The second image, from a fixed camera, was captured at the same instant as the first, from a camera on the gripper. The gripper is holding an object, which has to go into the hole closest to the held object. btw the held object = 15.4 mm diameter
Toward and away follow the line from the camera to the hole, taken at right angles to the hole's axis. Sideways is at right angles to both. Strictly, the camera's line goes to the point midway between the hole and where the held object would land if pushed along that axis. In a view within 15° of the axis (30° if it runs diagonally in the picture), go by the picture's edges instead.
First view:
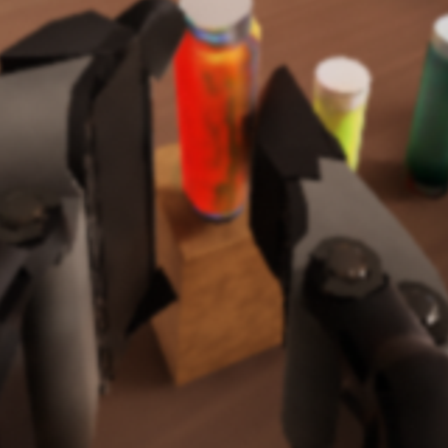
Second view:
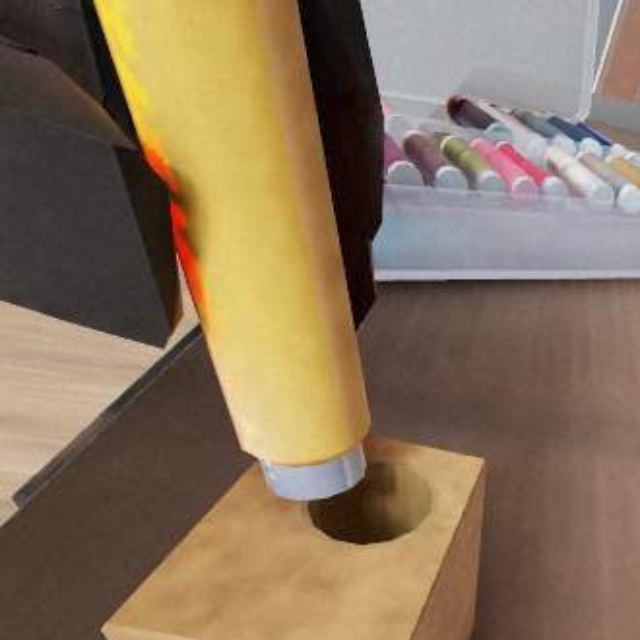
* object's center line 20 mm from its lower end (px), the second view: (283, 335)
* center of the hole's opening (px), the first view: (208, 176)
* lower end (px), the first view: (218, 198)
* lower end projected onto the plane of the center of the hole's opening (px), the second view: (320, 482)
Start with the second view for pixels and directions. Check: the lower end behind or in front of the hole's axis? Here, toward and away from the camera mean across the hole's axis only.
behind
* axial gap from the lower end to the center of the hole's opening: 2 mm
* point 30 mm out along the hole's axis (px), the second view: (351, 300)
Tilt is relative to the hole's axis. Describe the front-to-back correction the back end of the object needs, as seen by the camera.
Leaning toward the camera
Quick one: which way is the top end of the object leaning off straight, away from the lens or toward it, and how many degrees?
Away from the lens, 10°
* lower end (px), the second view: (318, 474)
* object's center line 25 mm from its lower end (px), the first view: (217, 133)
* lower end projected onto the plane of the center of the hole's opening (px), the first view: (217, 203)
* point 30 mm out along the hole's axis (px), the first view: (216, 78)
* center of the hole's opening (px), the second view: (372, 500)
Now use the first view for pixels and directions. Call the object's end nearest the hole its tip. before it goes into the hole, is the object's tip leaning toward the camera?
no
